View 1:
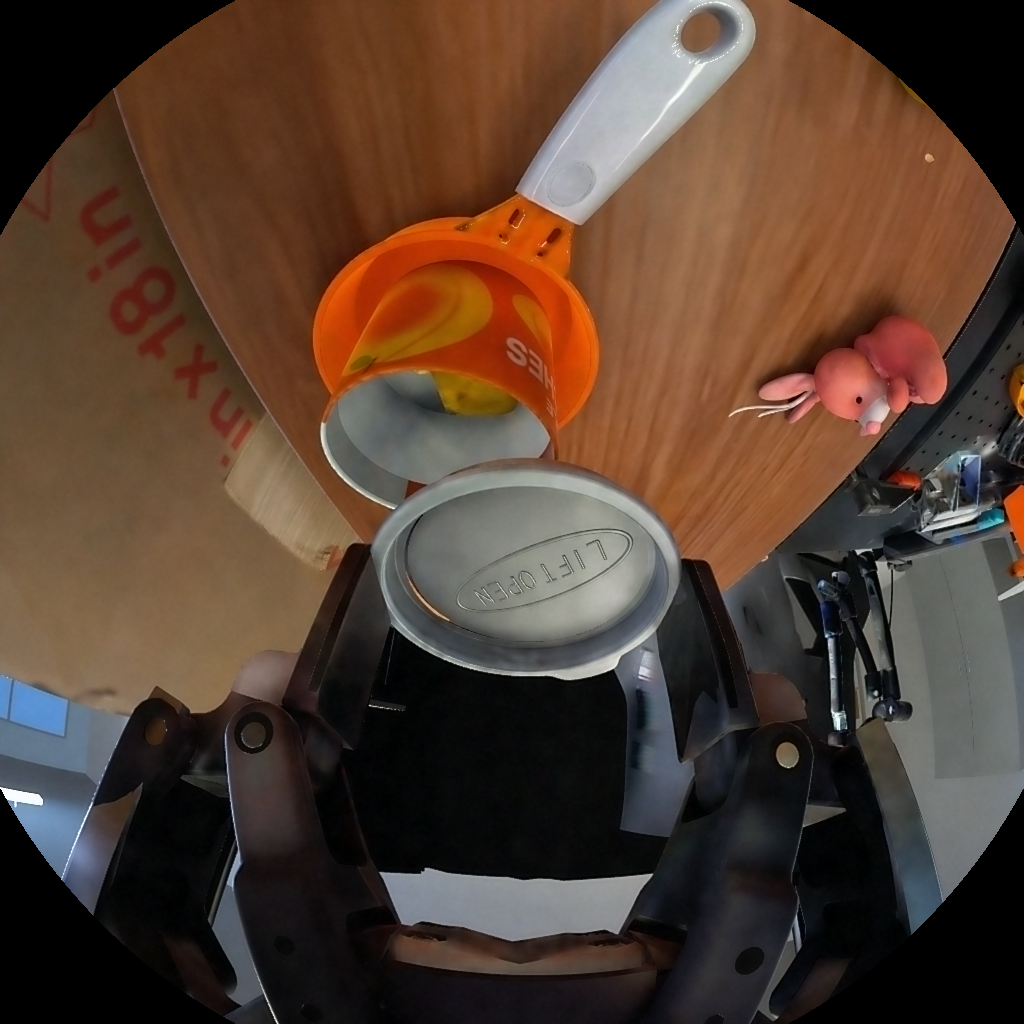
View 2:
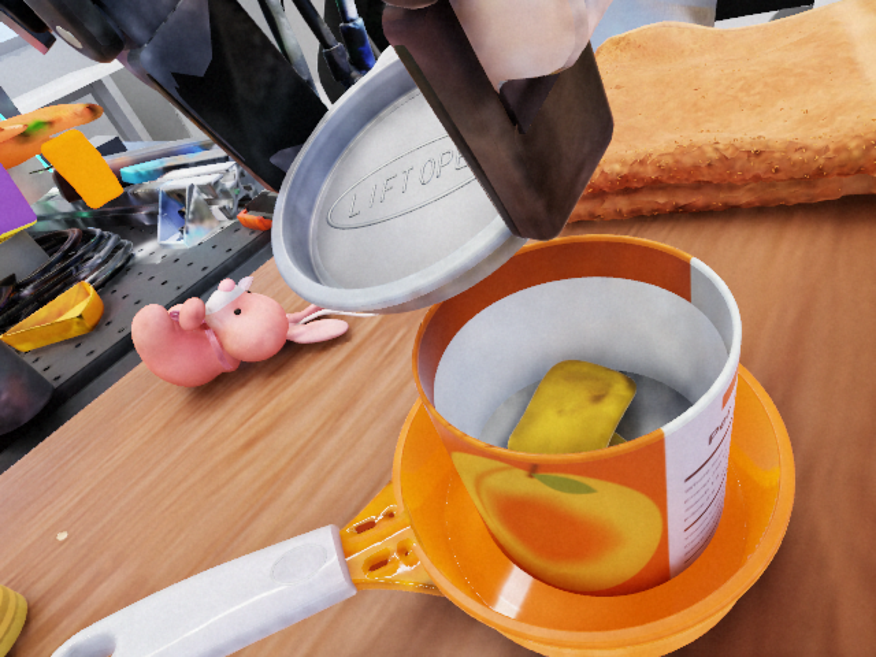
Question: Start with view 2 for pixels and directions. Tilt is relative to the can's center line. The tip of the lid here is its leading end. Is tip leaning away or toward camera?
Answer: away
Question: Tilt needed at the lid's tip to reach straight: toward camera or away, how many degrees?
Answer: Toward, 16°
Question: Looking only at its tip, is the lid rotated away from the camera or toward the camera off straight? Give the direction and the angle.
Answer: Away from the camera, 16°
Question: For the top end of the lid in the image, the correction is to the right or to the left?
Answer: right
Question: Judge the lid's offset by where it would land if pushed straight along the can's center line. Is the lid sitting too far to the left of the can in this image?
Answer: Yes
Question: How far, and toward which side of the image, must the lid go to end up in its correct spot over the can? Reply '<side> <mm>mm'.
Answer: right 17.2mm
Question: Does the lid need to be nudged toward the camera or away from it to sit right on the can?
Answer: Toward it
